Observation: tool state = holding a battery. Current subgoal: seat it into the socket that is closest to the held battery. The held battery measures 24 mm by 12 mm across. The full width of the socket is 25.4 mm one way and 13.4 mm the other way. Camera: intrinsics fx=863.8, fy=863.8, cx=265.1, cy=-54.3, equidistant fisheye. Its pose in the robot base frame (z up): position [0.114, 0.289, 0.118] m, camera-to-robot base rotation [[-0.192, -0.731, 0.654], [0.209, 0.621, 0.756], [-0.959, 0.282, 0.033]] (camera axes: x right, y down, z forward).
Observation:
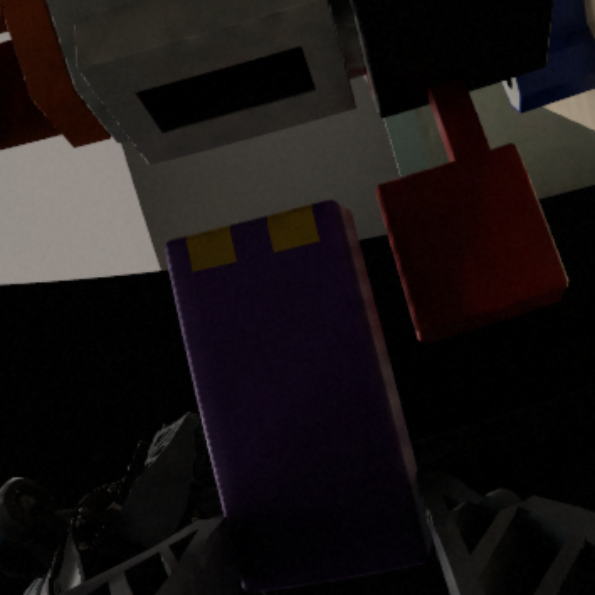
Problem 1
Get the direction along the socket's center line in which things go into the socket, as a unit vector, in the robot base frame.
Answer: [1.00, 0.00, 0.00]

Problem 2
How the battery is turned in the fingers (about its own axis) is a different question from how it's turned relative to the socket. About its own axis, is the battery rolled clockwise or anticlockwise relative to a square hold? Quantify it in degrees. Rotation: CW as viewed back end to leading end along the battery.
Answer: 5° anticlockwise

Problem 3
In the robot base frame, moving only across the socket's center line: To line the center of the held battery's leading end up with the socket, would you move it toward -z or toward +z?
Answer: +z

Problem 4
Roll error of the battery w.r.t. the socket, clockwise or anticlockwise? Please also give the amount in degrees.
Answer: 5° anticlockwise

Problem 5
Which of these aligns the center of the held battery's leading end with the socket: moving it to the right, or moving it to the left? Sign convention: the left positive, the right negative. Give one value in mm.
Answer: +0.4

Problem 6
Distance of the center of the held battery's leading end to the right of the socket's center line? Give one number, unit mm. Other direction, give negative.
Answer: +0.4

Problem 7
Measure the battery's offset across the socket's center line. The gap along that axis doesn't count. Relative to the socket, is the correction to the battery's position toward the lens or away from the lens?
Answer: Away from the lens

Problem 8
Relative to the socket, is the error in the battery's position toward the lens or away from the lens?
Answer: Toward the lens

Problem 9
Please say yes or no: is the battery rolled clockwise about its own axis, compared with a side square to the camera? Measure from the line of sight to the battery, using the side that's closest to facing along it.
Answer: no

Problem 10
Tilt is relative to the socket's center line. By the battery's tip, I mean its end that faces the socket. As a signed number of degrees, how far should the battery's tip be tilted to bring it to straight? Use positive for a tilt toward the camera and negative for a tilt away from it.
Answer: -15°

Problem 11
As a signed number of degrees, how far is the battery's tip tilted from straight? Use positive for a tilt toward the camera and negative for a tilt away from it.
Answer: +15°

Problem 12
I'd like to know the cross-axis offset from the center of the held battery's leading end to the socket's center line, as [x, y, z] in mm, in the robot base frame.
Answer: [0.0, 1.9, 0.6]

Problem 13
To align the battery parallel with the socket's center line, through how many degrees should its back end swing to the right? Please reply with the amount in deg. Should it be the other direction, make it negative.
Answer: -1

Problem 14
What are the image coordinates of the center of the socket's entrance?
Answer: (228, 92)

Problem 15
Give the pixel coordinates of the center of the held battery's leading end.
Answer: (258, 223)

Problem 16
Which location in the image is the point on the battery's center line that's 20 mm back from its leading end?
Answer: (291, 366)

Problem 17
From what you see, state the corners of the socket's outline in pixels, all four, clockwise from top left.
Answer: (133, 92), (301, 45), (316, 90), (161, 133)

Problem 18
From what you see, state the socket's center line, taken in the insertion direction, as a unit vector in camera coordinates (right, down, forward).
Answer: [-0.19, -0.73, 0.65]

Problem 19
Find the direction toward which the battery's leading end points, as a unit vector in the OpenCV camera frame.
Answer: [-0.22, -0.88, 0.43]

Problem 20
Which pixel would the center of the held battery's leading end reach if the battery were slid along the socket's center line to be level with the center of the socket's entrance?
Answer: (229, 84)

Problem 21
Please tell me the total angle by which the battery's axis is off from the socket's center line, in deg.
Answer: 15
